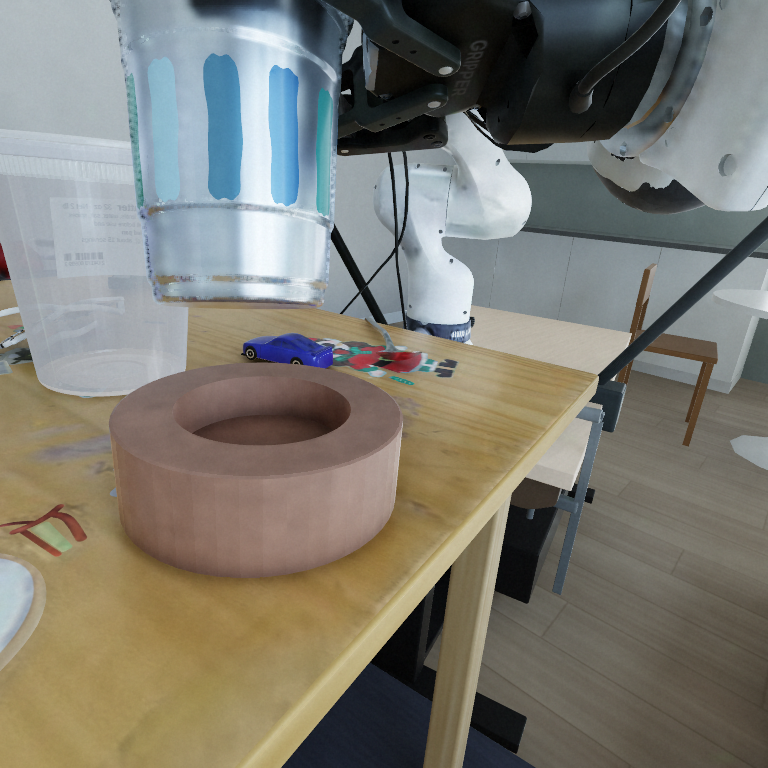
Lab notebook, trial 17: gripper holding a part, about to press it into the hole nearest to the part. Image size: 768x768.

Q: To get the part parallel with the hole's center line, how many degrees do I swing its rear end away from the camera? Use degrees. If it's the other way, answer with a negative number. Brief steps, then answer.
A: If it were straight, the part would be seen about 77° from end-on
It's seen about 92° from end-on
Its rear end leans 92 - 77 = 15° away from the camera, so its bottom points towards the camera
=> -15

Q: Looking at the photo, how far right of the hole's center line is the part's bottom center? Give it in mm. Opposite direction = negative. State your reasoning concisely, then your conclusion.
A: Bottom at x=242, y=306, hole at x=264, y=405
Gap along the axis ≈ 39.3 mm
Pushed straight in, it lands at x=243, y=396
Its miss has a component of 21.4 px left
Scale that way ≈ 2.43 px/mm
Offset = 21.4 / 2.43 = 8.8 mm
=> -8.8

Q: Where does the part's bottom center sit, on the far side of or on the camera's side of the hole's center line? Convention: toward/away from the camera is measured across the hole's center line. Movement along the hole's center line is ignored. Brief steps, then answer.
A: Bottom at x=242, y=306, hole at x=264, y=405
Gap along the axis ≈ 39.3 mm
Pushed straight in, it lands at x=243, y=396
Its miss has a component of 9.7 px away from the camera
Scale that way ≈ 0.91 px/mm
Offset = 9.7 / 0.91 = 10.7 mm
=> Far side

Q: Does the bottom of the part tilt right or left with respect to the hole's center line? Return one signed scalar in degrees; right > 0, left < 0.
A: 1

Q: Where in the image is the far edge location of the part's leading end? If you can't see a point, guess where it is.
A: x=243, y=309

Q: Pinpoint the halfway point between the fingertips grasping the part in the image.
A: x=174, y=48

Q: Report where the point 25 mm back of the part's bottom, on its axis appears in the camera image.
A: x=240, y=243

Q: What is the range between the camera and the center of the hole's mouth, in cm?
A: 22.2 cm

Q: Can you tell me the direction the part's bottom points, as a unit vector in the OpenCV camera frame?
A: [0.00, 0.99, 0.10]

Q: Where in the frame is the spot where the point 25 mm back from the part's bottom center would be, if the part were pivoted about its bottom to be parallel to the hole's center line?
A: x=241, y=242
